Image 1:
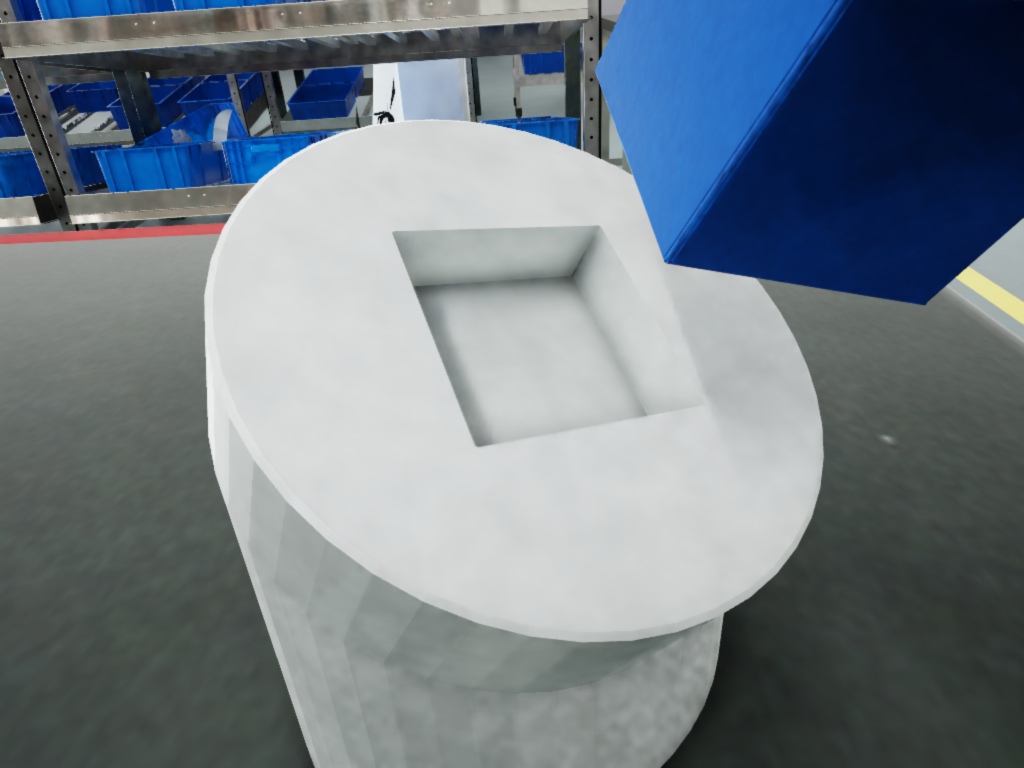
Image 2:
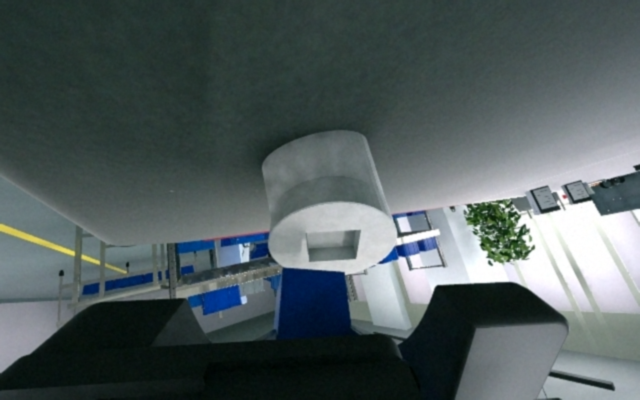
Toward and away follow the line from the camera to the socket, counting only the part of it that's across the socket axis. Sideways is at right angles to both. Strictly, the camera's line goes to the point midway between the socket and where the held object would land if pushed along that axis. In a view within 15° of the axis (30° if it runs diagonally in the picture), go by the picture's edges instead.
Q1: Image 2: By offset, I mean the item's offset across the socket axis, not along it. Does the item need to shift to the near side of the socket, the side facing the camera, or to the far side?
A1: far
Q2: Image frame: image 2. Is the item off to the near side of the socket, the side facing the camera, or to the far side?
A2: near
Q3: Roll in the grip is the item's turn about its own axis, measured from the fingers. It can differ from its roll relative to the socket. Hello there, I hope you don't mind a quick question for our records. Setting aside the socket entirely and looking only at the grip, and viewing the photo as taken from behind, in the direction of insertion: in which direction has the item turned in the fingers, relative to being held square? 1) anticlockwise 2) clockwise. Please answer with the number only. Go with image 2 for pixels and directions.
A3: 2
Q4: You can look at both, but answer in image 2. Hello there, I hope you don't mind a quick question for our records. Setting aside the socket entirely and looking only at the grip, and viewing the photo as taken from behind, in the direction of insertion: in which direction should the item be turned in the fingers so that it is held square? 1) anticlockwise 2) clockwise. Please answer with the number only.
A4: 1
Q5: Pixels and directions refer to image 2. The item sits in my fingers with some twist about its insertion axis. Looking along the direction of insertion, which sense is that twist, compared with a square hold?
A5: Clockwise
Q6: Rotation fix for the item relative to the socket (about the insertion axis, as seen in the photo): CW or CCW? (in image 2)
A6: CCW
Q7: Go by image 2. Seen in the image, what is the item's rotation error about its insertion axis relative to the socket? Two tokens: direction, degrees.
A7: clockwise 14
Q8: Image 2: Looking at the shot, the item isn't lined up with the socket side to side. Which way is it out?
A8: Left
